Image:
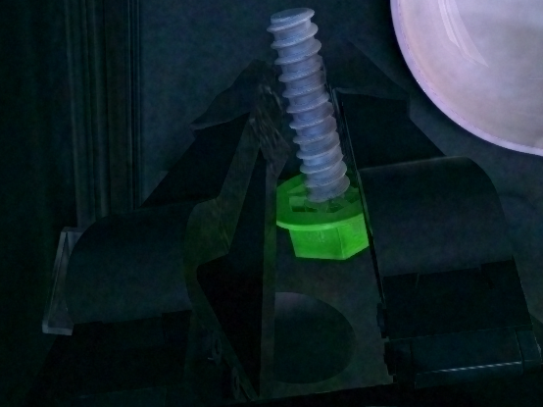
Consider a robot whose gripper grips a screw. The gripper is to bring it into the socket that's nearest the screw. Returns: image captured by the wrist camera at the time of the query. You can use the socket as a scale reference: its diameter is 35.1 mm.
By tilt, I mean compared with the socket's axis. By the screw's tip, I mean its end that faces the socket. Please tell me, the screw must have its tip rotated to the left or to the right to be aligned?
To the left.
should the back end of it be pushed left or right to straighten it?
right
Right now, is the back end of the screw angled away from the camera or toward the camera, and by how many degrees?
Away from the camera, 2 degrees
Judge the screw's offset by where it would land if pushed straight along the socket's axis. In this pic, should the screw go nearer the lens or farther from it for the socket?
Nearer
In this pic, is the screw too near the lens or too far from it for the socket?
Too far
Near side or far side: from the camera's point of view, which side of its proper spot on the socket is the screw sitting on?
Far side
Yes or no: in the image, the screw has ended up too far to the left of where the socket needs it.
No
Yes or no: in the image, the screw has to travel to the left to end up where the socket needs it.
Yes
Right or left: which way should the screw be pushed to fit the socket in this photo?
It should be pushed to the left.
